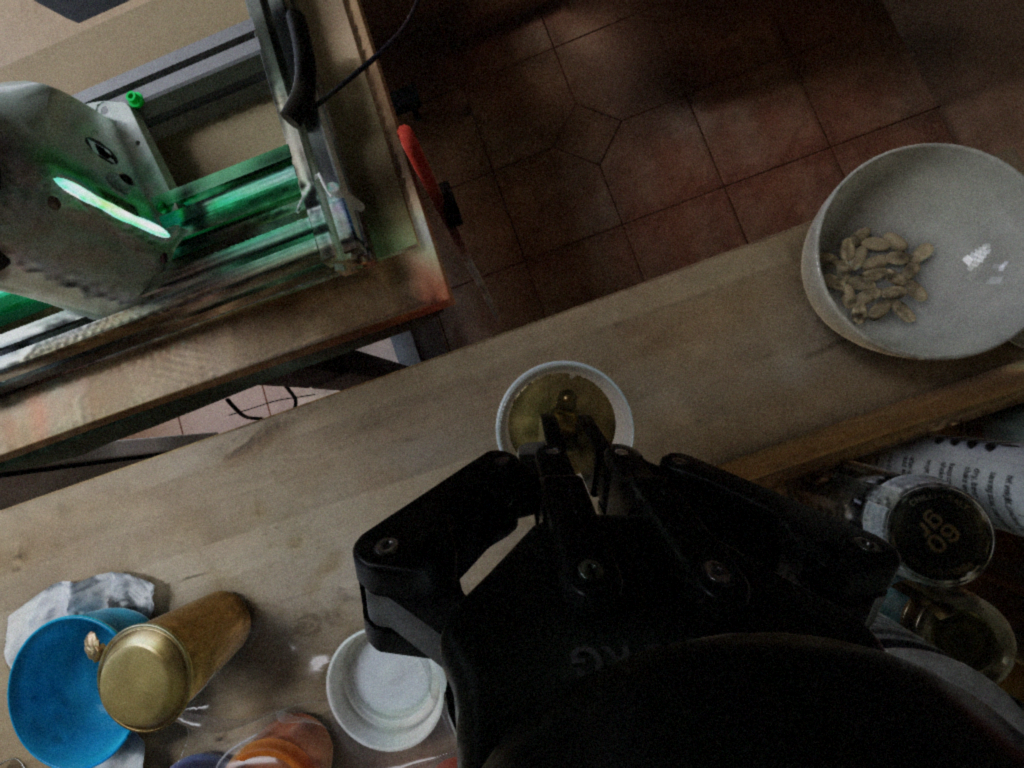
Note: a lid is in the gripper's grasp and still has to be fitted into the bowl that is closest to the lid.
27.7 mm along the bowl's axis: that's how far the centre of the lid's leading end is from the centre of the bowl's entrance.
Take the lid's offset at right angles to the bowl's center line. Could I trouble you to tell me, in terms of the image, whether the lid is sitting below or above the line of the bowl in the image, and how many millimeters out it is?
Above, 5 mm
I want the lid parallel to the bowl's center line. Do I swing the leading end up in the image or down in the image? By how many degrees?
down, 12°
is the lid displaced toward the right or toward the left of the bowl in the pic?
toward the left
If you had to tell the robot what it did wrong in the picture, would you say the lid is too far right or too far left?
I'd say it's too far left.
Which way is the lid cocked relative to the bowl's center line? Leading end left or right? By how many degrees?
left, 1°
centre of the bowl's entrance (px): [565, 430]
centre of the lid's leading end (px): [561, 425]
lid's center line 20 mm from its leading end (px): [563, 435]
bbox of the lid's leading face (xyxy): [508, 373, 614, 475]
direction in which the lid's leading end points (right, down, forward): [0.08, -0.15, 0.99]
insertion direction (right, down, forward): [0.09, 0.06, 0.99]
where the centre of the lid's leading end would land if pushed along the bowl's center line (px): [558, 422]
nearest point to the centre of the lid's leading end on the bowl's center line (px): [568, 434]
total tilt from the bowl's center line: 12°
